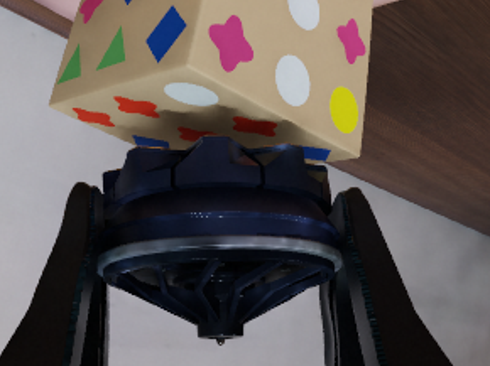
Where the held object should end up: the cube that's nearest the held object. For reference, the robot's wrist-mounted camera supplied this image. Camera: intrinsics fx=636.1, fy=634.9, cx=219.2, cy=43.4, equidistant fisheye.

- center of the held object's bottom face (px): (214, 172)
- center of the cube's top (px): (198, 136)
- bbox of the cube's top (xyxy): [45, 69, 361, 178]
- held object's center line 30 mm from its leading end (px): (217, 306)
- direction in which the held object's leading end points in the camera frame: [-0.02, -0.85, 0.52]
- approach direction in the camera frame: [0.18, -0.88, 0.44]
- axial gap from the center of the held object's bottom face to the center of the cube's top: 10.0 mm
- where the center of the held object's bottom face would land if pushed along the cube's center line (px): (222, 131)
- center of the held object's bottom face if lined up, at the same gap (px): (190, 176)

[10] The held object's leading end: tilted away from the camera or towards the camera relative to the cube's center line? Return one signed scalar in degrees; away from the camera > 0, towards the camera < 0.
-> 6

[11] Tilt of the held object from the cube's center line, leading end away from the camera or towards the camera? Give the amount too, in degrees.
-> away, 6 deg

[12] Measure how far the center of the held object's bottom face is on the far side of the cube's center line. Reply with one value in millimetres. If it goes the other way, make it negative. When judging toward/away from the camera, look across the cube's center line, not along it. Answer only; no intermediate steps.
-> -7.9

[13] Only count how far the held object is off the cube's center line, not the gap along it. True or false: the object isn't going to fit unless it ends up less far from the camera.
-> False
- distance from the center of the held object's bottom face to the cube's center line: 9.5 mm
